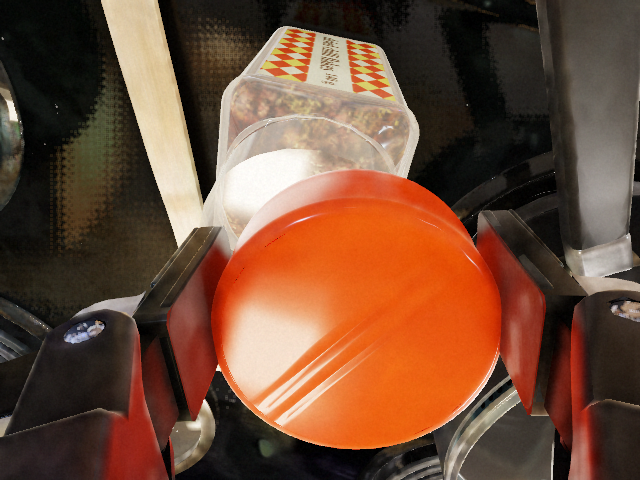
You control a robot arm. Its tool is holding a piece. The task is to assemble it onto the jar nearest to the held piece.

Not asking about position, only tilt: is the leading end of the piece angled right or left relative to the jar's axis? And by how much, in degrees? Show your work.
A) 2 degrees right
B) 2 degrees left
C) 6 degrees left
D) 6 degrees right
Leading end at (352, 289)
20 mm back along its center line: (354, 337)
If it were straight, that would be at (356, 353)
The difference has a component of 3.1 px left
At about 5.16 px/mm, that's 3.1 / 5.16 = 0.6 mm
Its rear end leans asin(0.6 / 20) = 2° that way, so its leading end points right
So: A

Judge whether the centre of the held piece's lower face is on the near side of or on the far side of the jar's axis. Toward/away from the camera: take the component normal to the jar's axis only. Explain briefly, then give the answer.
Leading end at (352, 289), jar at (301, 246)
Gap along the axis ≈ 10.3 mm
Pushed straight on, it lands at (351, 263)
Its miss has a component of 15.9 px to the far side
Scale that way ≈ 3.3 px/mm
Offset = 15.9 / 3.3 = 4.8 mm
So: far side

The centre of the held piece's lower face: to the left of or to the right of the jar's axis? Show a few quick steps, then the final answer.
Leading end at (352, 289), jar at (301, 246)
Gap along the axis ≈ 10.3 mm
Pushed straight on, it lands at (351, 263)
Its miss has a component of 49.8 px right
Scale that way ≈ 4.01 px/mm
Offset = 49.8 / 4.01 = 12.4 mm
So: right

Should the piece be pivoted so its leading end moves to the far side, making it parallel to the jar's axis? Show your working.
If it were straight, the piece would be seen about 39° from end-on
It's seen about 28° from end-on
Its rear end leans 39 - 28 = 11° to the near side, so its leading end points to the far side
So: no

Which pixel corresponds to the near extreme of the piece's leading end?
(359, 167)

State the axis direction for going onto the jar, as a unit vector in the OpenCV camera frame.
[0.03, -0.54, 0.84]

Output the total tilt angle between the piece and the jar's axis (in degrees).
12 degrees
